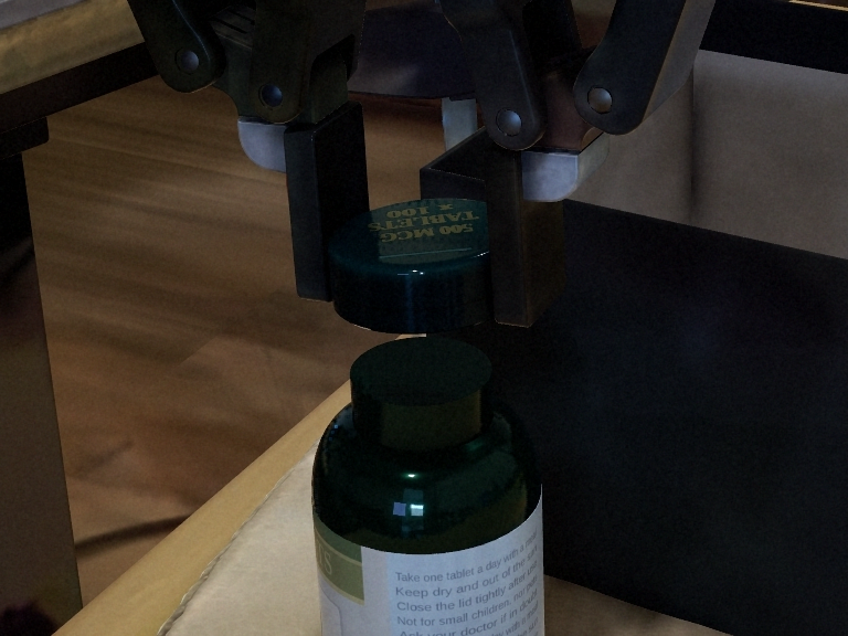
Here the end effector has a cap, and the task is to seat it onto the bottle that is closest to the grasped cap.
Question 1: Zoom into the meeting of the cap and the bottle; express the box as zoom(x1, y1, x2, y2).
zoom(190, 210, 540, 560)
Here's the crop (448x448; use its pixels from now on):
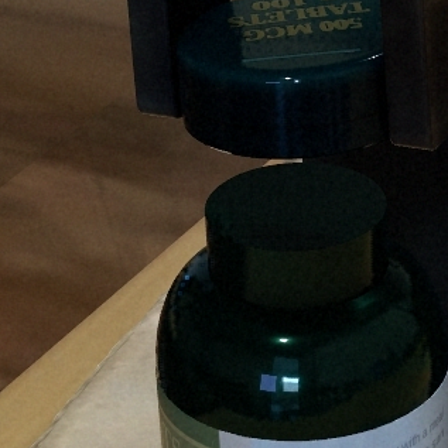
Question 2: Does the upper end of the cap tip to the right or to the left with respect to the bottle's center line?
Left
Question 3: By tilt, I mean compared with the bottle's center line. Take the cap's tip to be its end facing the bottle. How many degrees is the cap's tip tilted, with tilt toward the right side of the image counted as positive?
3°
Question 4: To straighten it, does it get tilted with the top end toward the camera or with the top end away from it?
Top toward
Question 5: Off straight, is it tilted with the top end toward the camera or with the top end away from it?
Top away
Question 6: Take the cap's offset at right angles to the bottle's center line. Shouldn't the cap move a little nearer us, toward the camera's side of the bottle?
No
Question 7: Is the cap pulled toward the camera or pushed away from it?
pulled
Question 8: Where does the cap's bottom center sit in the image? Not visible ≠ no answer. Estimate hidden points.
(307, 109)
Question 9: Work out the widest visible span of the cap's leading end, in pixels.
249 px
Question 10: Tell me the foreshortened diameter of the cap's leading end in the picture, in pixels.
96 px
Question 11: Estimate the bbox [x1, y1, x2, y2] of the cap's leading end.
[184, 62, 432, 160]
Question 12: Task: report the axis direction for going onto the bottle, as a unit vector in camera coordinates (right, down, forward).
[0.04, 0.88, 0.47]
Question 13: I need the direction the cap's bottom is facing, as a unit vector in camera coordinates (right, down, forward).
[0.09, 0.91, 0.39]
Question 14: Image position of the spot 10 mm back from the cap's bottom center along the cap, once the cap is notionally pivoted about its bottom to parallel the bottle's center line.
(305, 53)
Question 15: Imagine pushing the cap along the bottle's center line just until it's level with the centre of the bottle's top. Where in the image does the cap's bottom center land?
(313, 241)
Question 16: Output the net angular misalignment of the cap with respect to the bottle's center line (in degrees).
5°
